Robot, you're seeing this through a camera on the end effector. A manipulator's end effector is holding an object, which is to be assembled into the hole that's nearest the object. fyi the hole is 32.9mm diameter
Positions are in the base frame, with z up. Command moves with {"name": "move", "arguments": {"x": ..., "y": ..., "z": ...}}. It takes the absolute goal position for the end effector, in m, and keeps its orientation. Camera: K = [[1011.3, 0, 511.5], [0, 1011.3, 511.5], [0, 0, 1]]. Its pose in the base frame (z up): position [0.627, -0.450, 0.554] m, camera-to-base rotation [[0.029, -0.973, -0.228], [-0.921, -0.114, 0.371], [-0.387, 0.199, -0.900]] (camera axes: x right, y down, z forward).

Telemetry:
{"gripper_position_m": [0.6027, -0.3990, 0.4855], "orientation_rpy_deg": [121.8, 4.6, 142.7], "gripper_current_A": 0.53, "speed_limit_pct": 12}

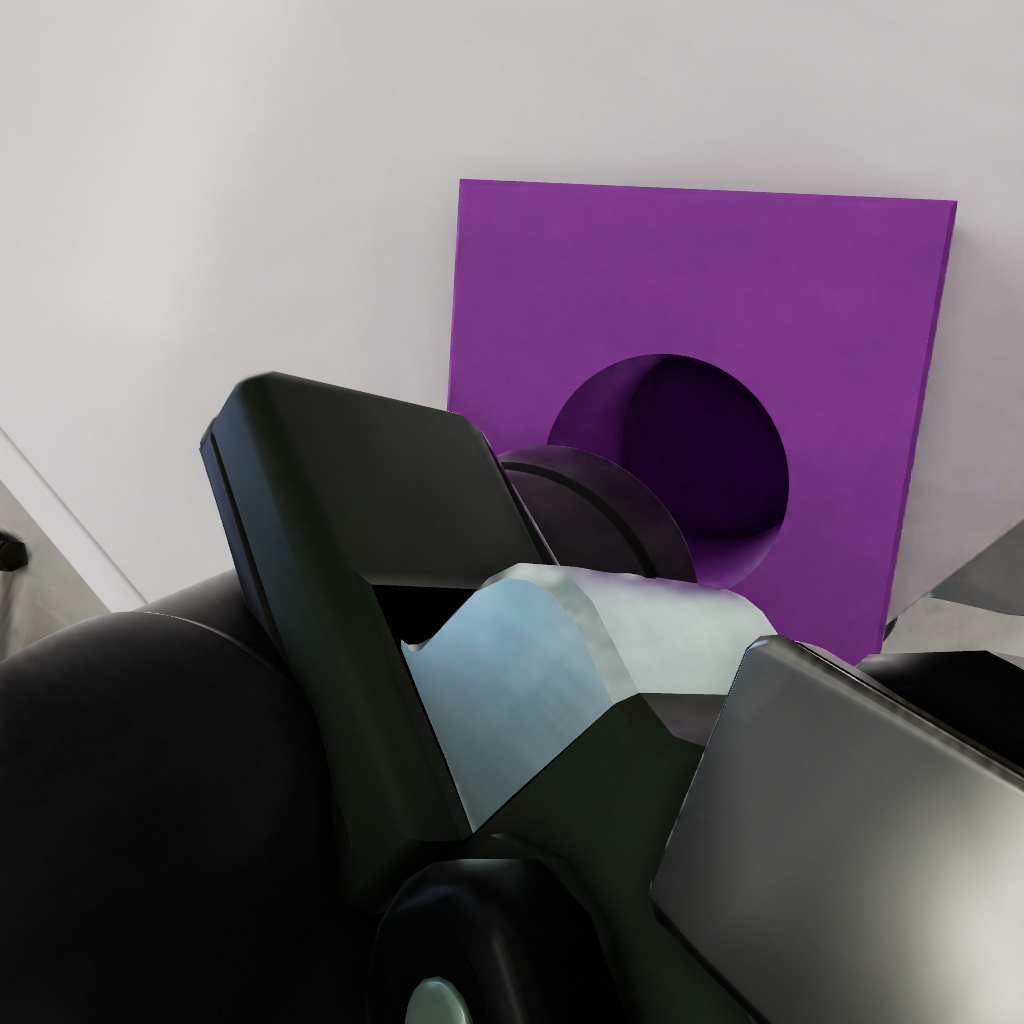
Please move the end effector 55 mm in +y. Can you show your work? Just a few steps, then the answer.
Now at [0.6027, -0.3990, 0.4855]
Move by [0.0000, 0.0550, 0.0000]
x: 0.6027 + 0.0000 = 0.6027
y: -0.3990 + 0.0550 = -0.3440
z: 0.4855 + 0.0000 = 0.4855
Answer: {"name": "move", "arguments": {"x": 0.6027, "y": -0.3440, "z": 0.4855}}
